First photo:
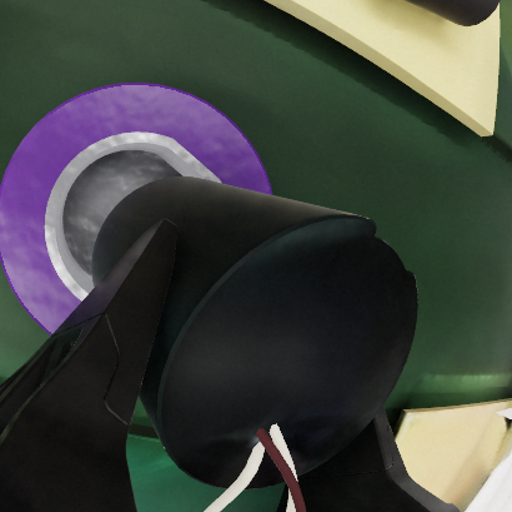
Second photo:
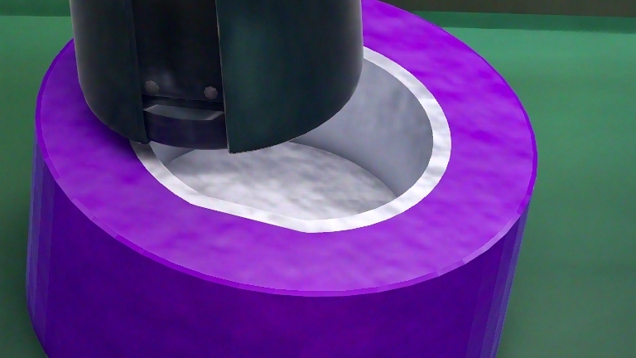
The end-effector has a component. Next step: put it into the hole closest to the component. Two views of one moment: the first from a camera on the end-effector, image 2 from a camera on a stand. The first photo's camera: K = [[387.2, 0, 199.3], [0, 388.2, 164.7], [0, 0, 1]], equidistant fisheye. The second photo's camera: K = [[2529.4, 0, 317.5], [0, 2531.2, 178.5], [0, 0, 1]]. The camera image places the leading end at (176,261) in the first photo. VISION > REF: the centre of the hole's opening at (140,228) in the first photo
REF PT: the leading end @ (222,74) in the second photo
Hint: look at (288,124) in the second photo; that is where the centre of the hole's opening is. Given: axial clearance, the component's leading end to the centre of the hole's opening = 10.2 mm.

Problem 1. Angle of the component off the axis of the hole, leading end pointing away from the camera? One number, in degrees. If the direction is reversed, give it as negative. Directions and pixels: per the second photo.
-1

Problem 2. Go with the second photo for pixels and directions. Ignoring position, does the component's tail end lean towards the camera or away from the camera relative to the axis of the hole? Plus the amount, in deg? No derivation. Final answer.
away, 1°

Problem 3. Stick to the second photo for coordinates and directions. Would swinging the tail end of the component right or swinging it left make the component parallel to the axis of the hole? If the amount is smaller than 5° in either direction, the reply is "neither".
right

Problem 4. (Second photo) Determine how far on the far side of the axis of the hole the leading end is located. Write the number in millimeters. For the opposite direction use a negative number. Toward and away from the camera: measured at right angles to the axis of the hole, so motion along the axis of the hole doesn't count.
5.1

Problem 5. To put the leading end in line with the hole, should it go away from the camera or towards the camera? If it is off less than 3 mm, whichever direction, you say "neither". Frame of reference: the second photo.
towards
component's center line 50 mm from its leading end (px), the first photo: (225,302)
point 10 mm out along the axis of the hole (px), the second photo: (292,95)
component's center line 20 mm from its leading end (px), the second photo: (216,13)
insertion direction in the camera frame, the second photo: [-0.12, 0.77, 0.63]
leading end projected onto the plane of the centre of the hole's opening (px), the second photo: (218,104)
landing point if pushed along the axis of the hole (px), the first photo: (172,257)

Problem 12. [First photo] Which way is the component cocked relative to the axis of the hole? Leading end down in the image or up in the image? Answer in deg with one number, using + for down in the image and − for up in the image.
-6

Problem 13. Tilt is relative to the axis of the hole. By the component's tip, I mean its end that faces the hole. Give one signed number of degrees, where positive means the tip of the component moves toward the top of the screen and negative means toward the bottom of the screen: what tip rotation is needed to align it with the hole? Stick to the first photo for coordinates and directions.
-6

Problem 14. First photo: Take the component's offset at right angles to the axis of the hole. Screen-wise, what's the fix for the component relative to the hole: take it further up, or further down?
Take it further up on the screen.

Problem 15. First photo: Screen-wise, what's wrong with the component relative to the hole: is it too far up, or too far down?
It's too far down on the screen.
